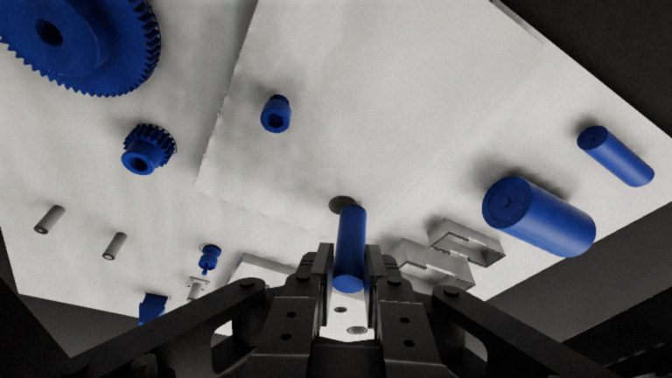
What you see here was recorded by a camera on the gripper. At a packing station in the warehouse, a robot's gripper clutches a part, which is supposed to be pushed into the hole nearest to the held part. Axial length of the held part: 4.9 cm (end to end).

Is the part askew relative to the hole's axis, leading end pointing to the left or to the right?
right
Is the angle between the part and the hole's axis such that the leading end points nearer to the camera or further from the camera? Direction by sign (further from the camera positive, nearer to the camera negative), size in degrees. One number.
+4
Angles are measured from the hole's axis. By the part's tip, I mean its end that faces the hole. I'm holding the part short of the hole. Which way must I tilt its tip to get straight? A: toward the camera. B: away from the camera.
A
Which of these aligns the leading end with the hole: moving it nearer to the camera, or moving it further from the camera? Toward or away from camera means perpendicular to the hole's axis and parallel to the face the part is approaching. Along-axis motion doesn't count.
nearer
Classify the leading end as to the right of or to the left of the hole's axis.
right
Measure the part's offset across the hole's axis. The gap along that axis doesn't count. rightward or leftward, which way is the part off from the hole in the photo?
rightward
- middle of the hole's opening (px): [342, 205]
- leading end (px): [353, 213]
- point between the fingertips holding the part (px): [348, 268]
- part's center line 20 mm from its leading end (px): [351, 238]
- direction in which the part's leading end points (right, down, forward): [0.10, -0.64, 0.76]
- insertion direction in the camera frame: [0.00, -0.69, 0.72]
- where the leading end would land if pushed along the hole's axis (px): [353, 210]
